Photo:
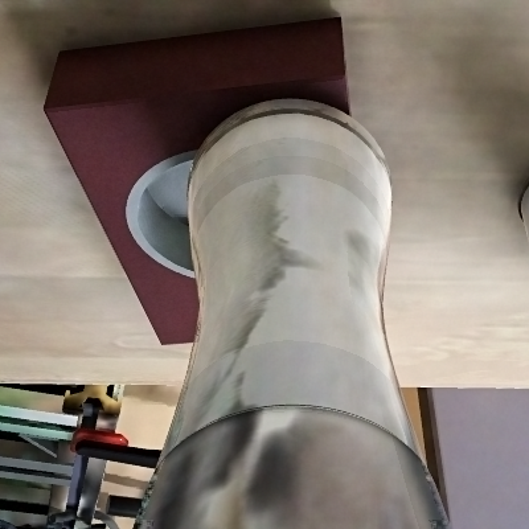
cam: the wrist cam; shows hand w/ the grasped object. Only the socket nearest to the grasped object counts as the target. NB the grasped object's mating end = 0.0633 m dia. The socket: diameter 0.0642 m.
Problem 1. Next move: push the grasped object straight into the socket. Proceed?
No. Tilt the grasped object's rear end 23 degrees away from the viewer, pivoting on its leading end. Move the grasped object 19 mm to the left and 28 mm away from the viewer. Then slide it straight in.
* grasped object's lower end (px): [289, 197]
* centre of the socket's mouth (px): [230, 222]
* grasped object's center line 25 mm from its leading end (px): [290, 233]
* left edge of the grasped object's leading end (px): [187, 193]
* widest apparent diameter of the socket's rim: 185 px
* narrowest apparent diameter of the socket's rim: 121 px
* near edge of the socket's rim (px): [229, 155]
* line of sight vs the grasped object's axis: 24 degrees
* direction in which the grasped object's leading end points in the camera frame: [0.00, -0.48, 0.87]
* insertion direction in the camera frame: [0.00, -0.79, 0.61]
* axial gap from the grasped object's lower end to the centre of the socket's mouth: 13 mm
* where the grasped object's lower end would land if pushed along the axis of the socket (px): [289, 166]
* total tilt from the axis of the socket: 23 degrees
